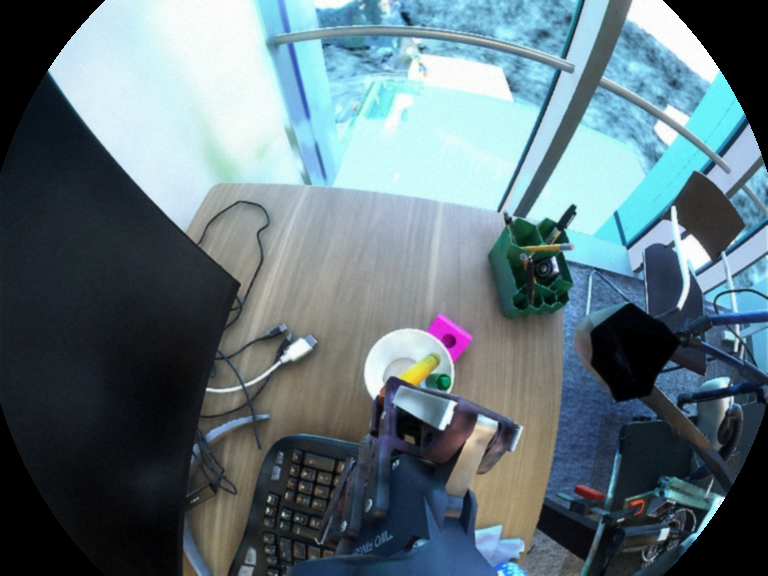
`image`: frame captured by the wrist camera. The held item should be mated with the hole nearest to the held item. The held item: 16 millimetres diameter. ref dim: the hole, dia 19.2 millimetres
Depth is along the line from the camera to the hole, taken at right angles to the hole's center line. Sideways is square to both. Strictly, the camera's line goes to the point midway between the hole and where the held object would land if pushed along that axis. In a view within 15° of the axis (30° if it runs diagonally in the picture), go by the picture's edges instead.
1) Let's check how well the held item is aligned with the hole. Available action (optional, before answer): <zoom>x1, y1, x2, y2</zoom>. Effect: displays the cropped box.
<zoom>380, 300, 480, 400</zoom>
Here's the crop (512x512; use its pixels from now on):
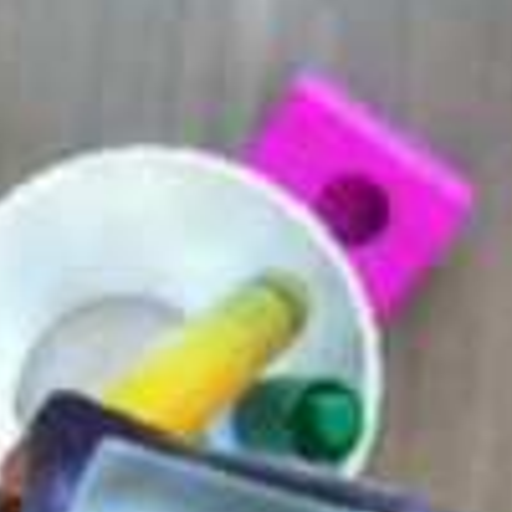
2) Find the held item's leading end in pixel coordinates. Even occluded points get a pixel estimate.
(272, 305)
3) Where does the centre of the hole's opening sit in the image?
(351, 210)
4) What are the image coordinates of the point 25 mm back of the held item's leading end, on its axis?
(234, 339)
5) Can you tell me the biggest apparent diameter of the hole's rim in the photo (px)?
76 px
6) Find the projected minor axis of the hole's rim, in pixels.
73 px
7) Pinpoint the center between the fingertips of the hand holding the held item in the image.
(77, 477)
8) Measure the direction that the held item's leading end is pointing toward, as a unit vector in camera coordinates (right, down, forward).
[0.44, 0.00, 0.90]
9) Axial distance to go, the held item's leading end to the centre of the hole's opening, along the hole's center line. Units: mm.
Can't tell exactly at this size: about 61 to 98 mm. A closer look would settle it.
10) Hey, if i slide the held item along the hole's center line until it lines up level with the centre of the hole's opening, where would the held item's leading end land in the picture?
(337, 205)
